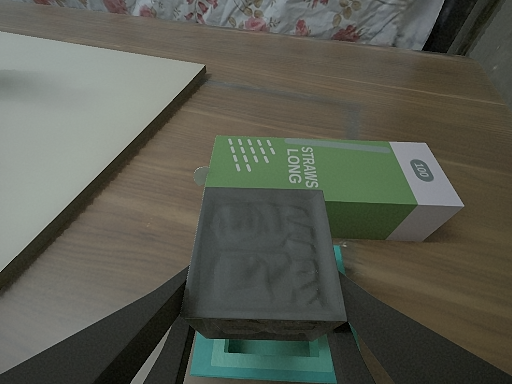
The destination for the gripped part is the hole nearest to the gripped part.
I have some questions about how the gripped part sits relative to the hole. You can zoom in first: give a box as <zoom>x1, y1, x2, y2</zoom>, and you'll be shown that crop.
<zoom>170, 194, 360, 384</zoom>
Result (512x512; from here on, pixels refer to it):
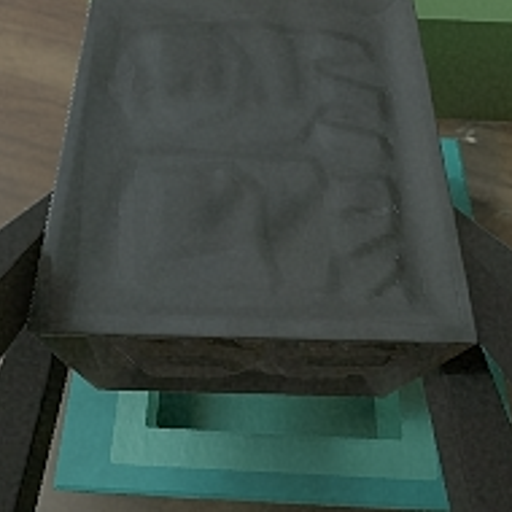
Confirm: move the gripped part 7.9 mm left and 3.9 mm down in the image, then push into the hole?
Not yet. That move goes the wrong way. Move the gripped part 7.9 mm right and 3.9 mm down in the image. Then push it straight in.
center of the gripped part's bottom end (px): [242, 243]
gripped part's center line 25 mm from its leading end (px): [246, 200]
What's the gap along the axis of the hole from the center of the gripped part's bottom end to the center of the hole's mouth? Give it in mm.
Unclear when looking along the axis: about 15 to 33 mm. A side view would help.
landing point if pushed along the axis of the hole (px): [239, 278]
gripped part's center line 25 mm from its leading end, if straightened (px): [246, 199]
